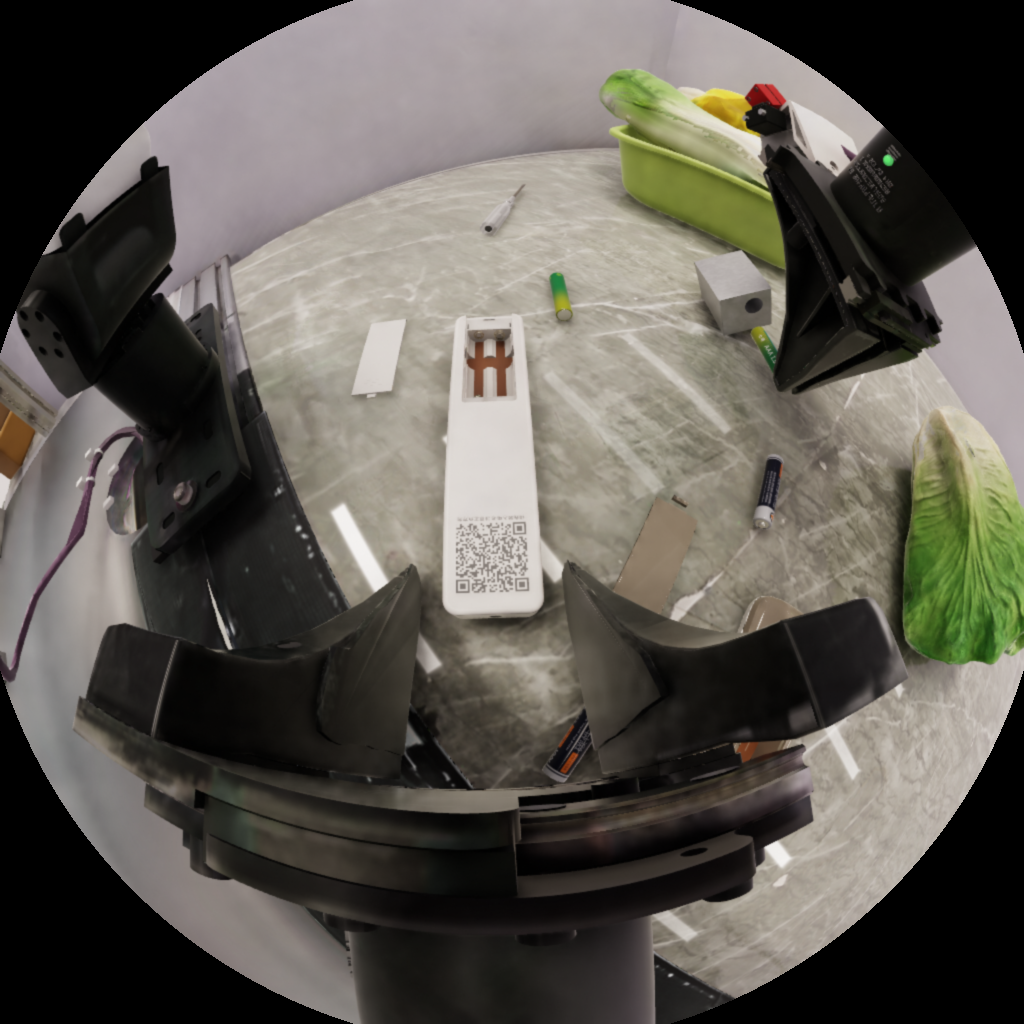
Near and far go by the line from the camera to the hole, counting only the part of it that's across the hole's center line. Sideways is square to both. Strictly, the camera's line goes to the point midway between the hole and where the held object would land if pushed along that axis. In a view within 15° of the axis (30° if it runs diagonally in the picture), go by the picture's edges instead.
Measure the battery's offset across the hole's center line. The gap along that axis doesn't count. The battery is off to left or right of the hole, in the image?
Left
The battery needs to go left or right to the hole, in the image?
Right
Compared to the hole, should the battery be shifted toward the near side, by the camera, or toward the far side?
Toward the near side, 2.2 mm.
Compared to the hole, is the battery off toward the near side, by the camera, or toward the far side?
Toward the far side, 2.2 mm.
